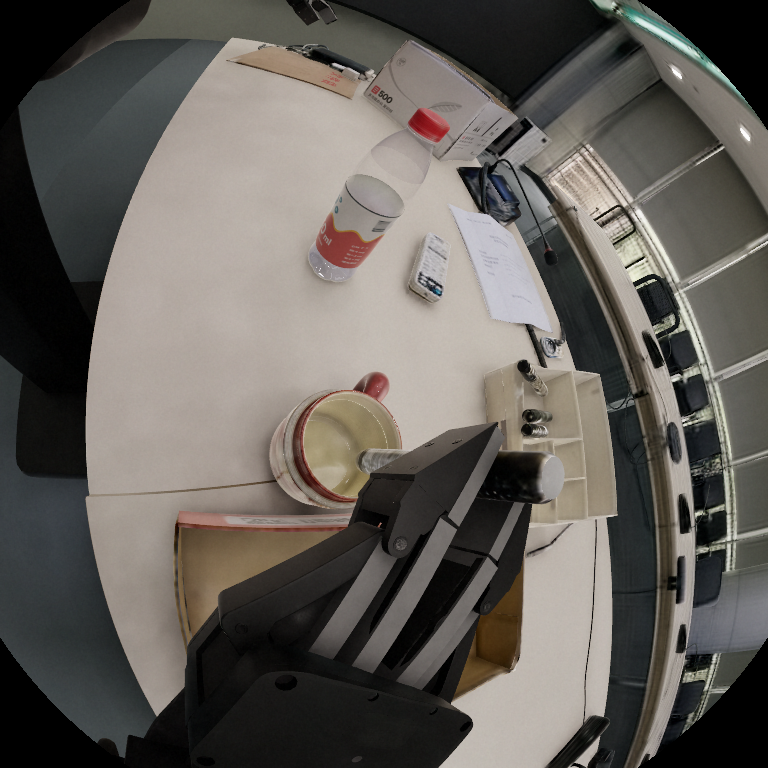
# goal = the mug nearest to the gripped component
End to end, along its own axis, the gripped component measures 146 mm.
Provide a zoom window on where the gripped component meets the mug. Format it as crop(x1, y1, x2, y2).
crop(200, 320, 470, 590)
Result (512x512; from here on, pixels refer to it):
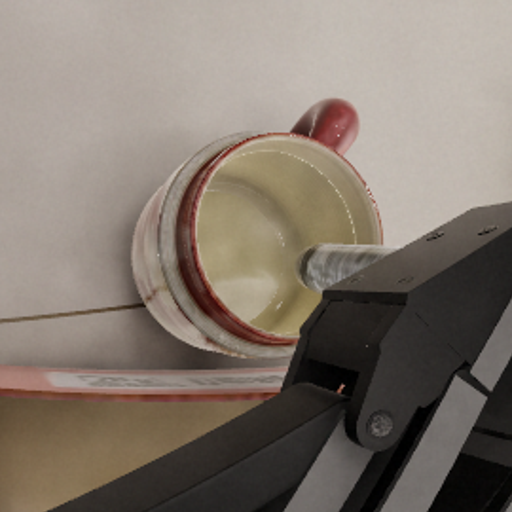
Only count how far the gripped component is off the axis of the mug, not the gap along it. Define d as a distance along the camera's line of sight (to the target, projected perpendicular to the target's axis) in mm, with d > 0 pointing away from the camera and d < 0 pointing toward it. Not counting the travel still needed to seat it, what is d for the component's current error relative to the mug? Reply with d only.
2.1
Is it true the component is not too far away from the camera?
No
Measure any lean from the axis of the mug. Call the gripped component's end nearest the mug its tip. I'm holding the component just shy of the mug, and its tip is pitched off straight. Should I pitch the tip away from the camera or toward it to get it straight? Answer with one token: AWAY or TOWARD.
TOWARD
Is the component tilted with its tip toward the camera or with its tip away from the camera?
It's tilted 6° with its tip away from the camera.
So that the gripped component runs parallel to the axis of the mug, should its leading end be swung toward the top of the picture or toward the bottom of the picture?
Down
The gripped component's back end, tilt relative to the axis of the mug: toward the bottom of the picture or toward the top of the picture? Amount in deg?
Down, 8 degrees
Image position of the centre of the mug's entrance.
[294, 235]
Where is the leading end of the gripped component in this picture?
[313, 267]
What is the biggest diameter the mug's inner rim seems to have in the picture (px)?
200 px
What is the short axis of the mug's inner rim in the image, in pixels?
178 px
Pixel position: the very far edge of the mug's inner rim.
[375, 211]
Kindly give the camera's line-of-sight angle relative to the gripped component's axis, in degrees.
23 degrees
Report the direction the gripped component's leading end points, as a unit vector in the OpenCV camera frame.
[-0.44, 0.17, 0.88]
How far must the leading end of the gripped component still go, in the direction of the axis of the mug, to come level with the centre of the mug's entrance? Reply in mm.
2.5 mm
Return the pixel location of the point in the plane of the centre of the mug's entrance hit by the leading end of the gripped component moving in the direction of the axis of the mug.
[310, 267]
